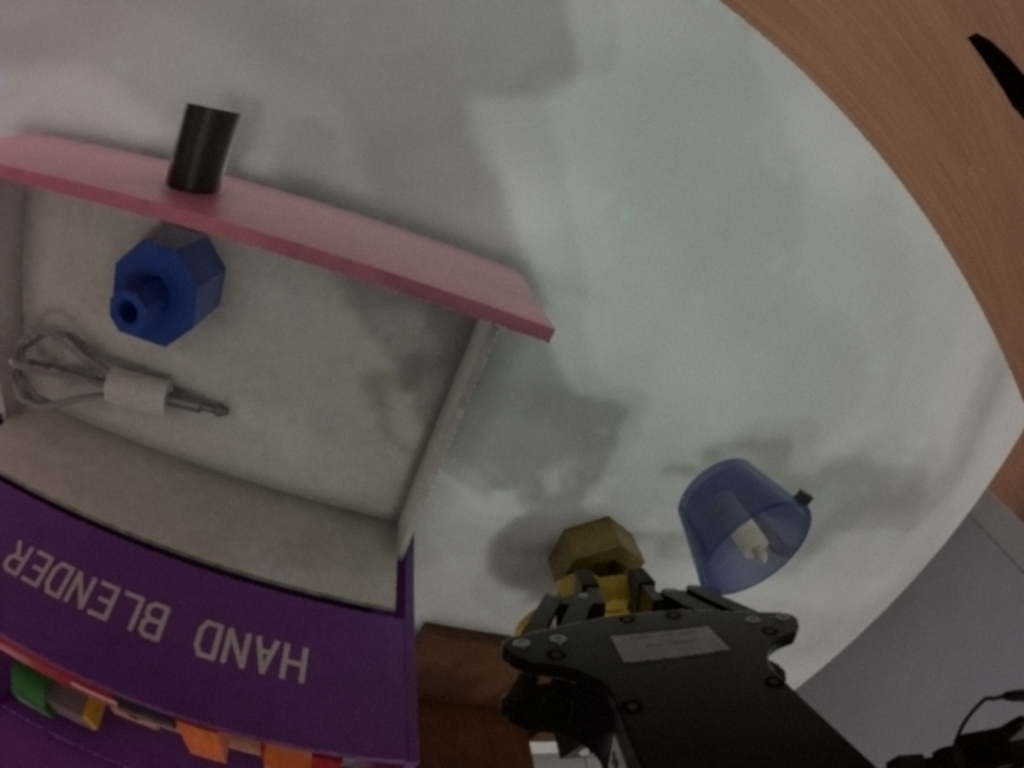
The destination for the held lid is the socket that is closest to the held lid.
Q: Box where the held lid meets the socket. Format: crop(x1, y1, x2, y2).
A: crop(490, 490, 660, 660)
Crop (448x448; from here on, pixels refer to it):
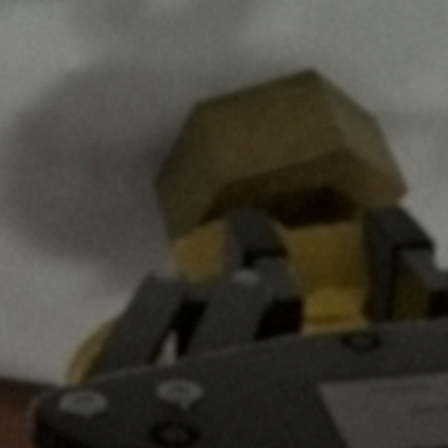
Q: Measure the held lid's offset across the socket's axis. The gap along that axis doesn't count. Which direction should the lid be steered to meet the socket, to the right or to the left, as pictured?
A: It should be steered to the right.
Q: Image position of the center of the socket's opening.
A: (294, 228)
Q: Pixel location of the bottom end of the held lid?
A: (229, 252)
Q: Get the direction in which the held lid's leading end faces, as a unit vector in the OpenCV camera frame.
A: [-0.10, -0.54, 0.84]
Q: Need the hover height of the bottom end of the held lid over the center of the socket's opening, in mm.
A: 2.9 mm
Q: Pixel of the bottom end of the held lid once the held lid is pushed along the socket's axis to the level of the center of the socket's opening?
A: (226, 241)
